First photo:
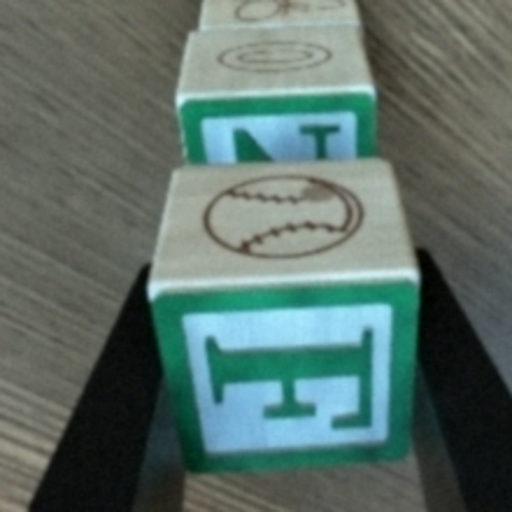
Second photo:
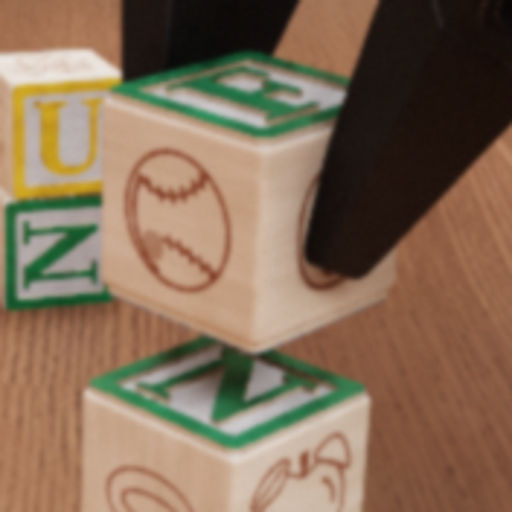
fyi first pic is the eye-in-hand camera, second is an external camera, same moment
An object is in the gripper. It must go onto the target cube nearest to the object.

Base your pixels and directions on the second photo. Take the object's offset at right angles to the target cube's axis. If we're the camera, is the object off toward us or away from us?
away from us
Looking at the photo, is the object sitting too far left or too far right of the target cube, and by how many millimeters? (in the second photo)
Too far right, 2.2 mm
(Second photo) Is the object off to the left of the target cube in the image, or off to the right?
It's off to the right.
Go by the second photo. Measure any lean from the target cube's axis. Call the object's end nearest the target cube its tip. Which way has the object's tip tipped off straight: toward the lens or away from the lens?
Away from the lens, by 2°.
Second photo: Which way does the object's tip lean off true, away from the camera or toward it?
Away
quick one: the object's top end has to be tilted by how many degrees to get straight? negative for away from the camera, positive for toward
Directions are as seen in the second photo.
-2°
